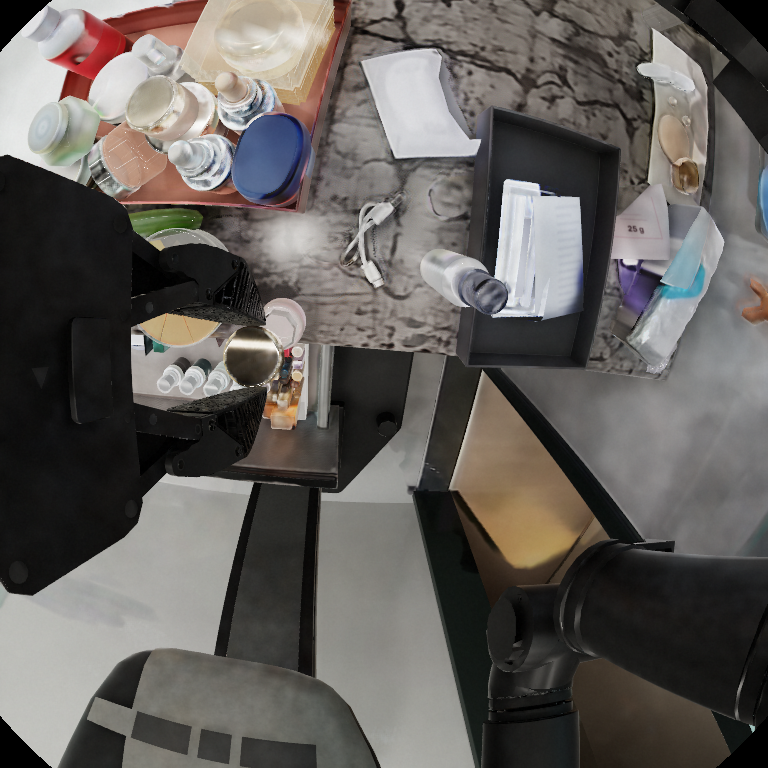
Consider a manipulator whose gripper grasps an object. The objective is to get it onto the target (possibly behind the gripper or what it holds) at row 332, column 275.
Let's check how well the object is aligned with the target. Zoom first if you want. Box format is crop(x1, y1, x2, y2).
crop(190, 290, 300, 400)
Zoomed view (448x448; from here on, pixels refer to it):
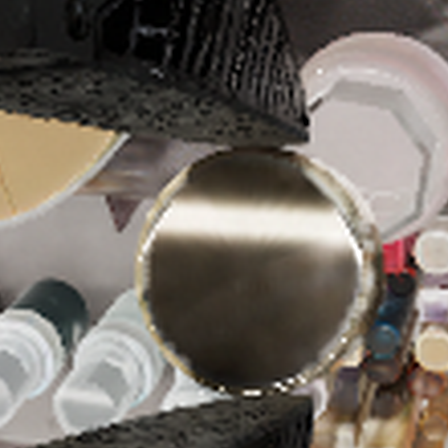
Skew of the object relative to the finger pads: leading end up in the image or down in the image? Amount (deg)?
0°
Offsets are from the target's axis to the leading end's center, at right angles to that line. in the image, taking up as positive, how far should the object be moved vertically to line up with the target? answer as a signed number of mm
+1.3 mm
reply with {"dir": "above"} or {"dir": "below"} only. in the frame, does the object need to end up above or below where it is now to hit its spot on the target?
{"dir": "above"}
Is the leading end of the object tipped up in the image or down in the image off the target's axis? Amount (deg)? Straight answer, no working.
21° down
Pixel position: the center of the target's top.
(350, 171)
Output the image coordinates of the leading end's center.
(270, 270)
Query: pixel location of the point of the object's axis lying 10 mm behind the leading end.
(252, 271)
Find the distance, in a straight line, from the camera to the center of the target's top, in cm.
24.0 cm
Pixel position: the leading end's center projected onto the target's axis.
(297, 260)
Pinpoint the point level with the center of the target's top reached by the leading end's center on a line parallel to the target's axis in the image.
(327, 180)
